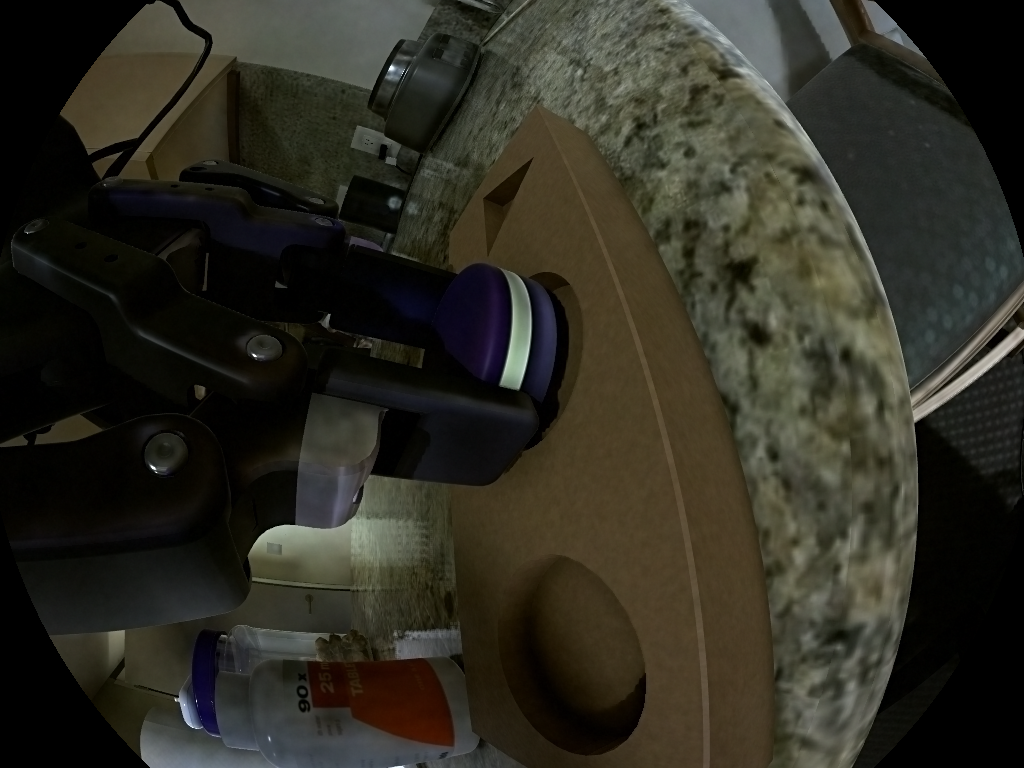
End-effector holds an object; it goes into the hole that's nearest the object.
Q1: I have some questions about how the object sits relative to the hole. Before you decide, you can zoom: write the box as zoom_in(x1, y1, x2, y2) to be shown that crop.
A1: zoom_in(350, 200, 640, 490)
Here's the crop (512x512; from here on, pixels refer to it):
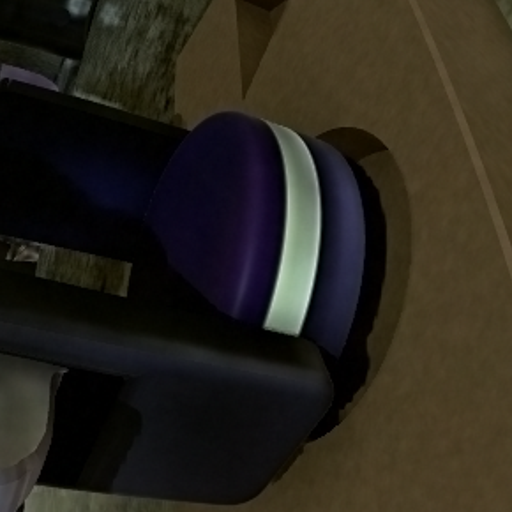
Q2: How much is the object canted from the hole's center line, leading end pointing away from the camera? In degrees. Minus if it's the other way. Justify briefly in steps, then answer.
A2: Leading end at (273, 285)
10 mm back along its center line: (204, 269)
If it were straight, that would be at (204, 269)
The difference has a component of 0.1 px away from the camera
At about 2.96 px/mm, that's 0.1 / 2.96 = 0.0 mm
Its rear end leans asin(0.0 / 10) = 0° that way
Answer: 0
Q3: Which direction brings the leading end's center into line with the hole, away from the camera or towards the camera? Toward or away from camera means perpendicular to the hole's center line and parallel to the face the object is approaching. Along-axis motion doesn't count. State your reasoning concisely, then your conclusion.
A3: Leading end at (273, 285), hole at (300, 282)
Gap along the axis ≈ 0.6 mm
Pushed straight in, it lands at (276, 286)
Its miss has a component of 22.4 px away from the camera
Scale that way ≈ 3.82 px/mm
Offset = 22.4 / 3.82 = 5.9 mm
Answer: towards
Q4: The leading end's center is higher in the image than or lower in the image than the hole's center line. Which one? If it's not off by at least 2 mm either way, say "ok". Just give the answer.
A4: ok
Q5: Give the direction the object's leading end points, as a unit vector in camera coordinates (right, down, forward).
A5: [0.85, 0.18, 0.50]
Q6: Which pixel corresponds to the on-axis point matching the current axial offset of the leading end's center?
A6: (297, 281)
